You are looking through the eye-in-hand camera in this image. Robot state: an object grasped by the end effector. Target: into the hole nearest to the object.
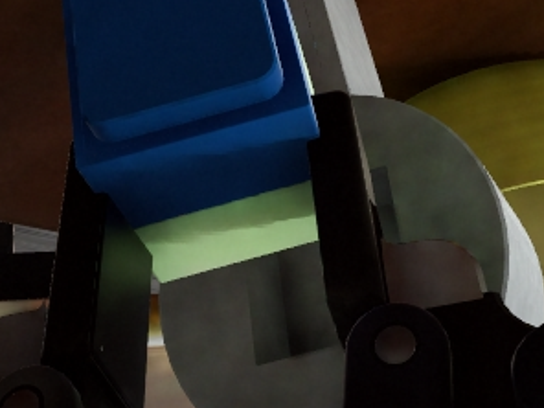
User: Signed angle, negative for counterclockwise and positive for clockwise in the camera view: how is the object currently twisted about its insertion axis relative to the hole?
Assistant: -5°

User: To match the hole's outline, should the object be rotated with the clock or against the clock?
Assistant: with

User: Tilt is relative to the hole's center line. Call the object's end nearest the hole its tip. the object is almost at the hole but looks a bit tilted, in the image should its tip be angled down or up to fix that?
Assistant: its tip should be angled up.

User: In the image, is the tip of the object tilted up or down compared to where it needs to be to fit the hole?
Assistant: down

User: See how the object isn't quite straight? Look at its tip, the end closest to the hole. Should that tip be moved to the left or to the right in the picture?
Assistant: Right

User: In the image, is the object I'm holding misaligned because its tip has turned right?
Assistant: No

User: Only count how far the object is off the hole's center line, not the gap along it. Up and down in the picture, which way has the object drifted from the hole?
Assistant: Up

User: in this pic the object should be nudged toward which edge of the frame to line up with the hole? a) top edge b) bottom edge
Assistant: b

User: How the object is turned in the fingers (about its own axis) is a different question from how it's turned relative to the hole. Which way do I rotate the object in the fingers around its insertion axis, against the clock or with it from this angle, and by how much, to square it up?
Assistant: With the clock, 6°

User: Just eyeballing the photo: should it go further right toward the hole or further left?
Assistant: It should go further right.

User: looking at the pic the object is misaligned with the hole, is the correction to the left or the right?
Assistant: to the right

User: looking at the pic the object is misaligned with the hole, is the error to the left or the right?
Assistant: to the left
